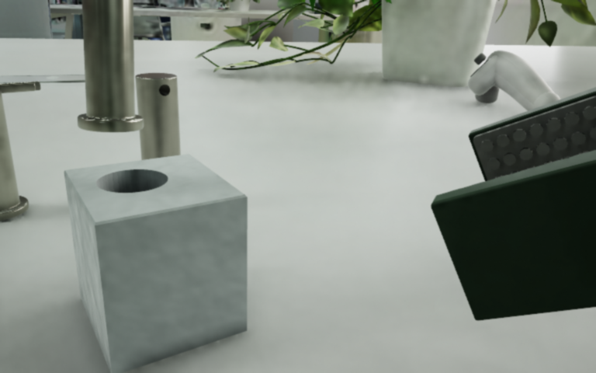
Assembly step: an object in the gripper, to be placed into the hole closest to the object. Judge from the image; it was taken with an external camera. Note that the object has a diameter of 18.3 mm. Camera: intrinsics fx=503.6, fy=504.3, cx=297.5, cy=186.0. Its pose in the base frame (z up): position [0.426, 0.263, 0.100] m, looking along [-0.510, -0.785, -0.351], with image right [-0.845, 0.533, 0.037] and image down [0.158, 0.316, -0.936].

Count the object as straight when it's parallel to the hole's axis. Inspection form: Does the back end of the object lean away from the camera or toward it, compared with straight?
The back end leans 5° away from the camera.
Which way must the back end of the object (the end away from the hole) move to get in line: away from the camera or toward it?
Toward it
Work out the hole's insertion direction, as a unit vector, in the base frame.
[0.00, 0.00, -1.00]
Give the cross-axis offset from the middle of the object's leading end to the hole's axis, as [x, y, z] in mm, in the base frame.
[-5.0, -0.3, 0.0]
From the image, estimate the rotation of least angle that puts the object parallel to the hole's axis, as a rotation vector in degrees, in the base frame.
[-4, 5, 0]
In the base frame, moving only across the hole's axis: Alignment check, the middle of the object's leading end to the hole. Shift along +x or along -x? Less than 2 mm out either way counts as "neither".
-x
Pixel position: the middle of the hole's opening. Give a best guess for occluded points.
(132, 180)
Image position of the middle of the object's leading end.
(111, 127)
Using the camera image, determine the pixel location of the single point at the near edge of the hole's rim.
(134, 192)
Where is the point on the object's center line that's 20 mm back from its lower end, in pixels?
(109, 58)
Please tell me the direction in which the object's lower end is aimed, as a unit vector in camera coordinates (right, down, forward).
[-0.07, 0.97, 0.25]
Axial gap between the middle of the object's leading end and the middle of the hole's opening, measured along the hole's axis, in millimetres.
17.4 mm
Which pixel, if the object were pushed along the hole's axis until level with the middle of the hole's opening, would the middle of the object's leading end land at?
(116, 183)
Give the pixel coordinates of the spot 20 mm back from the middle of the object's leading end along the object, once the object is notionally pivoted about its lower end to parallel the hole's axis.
(104, 58)
